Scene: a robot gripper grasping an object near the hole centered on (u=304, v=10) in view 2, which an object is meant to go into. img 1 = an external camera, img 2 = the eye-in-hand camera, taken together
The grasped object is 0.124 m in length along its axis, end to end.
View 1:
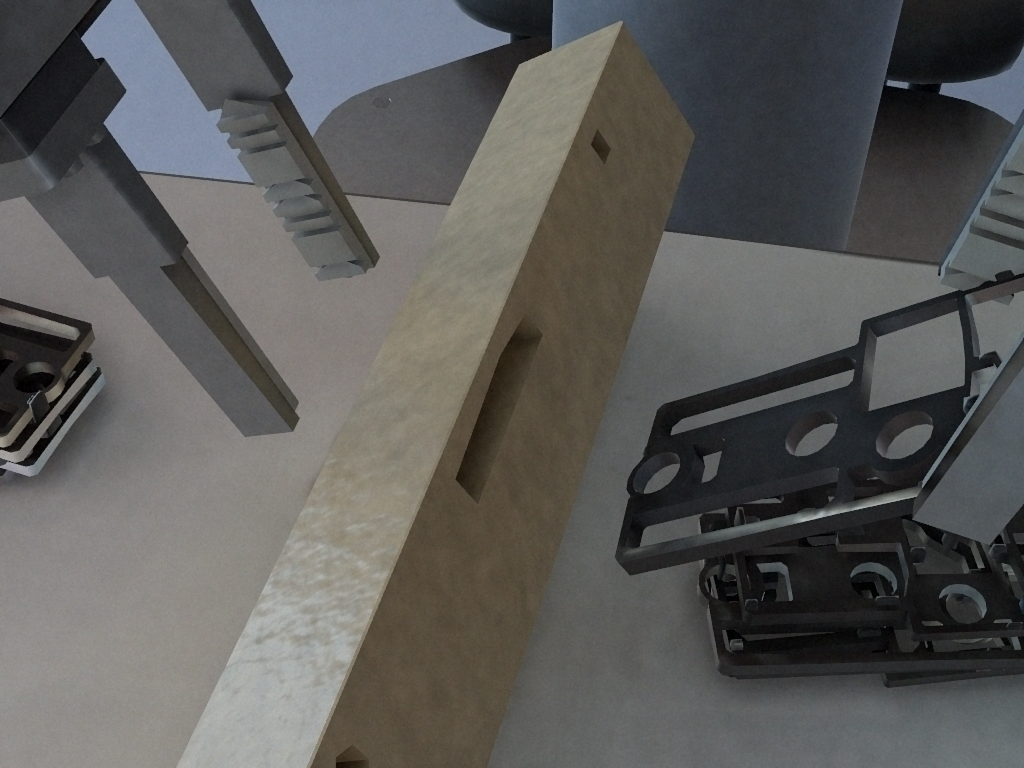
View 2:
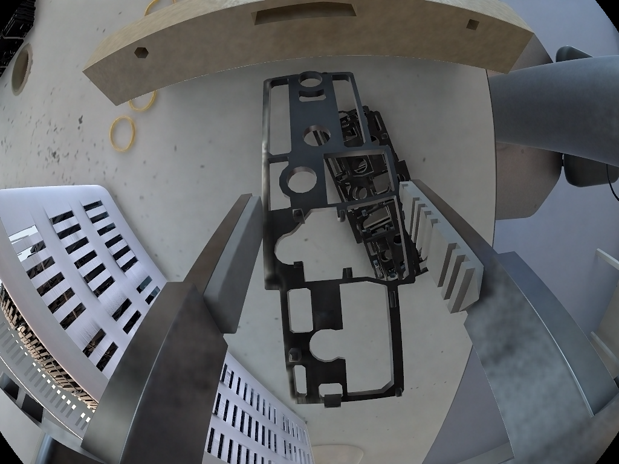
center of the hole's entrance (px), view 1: (500, 400)
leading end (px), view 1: (631, 489)
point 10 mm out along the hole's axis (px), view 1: (545, 388)
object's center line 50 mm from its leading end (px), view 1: (886, 422)
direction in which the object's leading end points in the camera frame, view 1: [-0.78, 0.26, 0.57]
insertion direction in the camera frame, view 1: [-0.79, 0.22, 0.57]
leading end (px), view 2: (307, 73)
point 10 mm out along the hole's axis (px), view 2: (305, 21)
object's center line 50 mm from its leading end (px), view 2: (318, 168)
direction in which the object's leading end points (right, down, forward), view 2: [-0.08, -0.96, 0.27]
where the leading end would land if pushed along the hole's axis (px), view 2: (306, 58)
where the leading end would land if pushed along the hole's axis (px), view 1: (576, 501)
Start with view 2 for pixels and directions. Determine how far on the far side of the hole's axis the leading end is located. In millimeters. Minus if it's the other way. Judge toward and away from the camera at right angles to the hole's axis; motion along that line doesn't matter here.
27
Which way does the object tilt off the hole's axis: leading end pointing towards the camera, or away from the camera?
away
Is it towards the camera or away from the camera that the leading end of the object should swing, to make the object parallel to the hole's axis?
towards
